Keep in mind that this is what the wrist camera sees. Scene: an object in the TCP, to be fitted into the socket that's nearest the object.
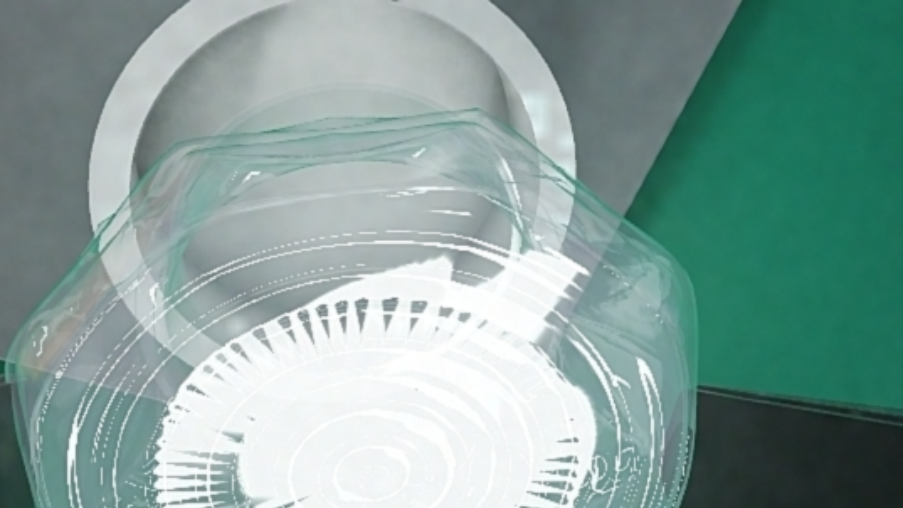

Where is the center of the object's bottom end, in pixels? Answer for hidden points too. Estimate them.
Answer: (349, 241)
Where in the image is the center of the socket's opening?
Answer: (340, 199)
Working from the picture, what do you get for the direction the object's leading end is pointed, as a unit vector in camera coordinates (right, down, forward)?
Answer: [-0.12, -0.56, 0.82]
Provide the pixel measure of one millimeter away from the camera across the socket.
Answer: 7.6
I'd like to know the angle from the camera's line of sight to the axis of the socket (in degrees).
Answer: 25.2 degrees
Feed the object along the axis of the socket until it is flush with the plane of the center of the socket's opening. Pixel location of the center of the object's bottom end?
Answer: (346, 230)
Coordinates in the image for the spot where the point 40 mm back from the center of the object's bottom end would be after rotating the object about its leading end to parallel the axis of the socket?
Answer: (400, 436)
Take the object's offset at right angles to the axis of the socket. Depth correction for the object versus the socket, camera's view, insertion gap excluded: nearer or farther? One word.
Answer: nearer
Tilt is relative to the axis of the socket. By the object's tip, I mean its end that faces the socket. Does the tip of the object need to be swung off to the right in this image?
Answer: No.
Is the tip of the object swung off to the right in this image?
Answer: Yes.
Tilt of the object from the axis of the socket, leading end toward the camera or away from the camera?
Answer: Toward
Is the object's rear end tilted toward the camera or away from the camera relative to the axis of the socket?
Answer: Away
